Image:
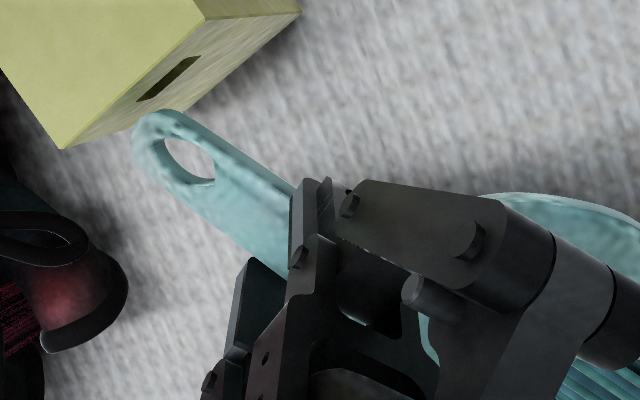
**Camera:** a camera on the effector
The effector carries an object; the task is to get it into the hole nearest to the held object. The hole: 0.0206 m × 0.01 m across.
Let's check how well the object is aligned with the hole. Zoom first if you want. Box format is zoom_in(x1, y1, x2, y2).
zoom_in(40, 0, 350, 310)
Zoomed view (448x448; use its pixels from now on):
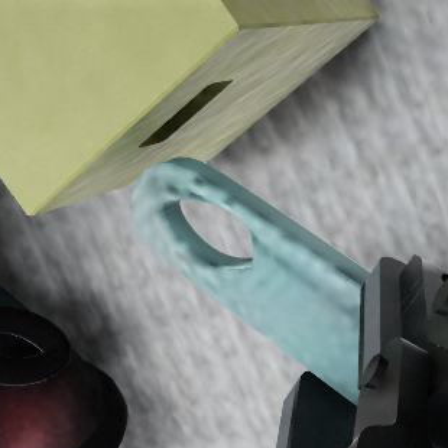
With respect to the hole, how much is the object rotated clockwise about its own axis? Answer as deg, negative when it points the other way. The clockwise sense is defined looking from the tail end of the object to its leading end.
2
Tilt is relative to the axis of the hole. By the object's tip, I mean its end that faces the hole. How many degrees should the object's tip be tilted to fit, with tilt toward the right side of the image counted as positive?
19°
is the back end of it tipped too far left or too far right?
right
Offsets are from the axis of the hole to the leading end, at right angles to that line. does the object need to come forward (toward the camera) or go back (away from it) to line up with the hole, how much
forward, 5 mm
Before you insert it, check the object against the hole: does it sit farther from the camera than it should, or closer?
Farther
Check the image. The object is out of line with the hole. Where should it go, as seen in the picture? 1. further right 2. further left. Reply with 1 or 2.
1
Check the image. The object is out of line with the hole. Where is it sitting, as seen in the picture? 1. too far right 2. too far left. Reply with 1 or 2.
2
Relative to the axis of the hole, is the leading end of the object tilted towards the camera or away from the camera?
Away
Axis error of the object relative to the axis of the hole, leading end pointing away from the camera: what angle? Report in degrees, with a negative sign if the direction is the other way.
6
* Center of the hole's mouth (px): (185, 114)
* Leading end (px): (144, 179)
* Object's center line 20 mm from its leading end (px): (229, 240)
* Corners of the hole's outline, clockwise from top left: (135, 149), (209, 83), (235, 79), (163, 141)
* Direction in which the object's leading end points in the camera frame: [-0.81, -0.58, 0.02]
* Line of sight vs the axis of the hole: 77°
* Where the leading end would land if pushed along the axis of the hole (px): (129, 158)
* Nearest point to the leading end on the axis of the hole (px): (200, 135)
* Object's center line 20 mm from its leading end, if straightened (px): (205, 265)
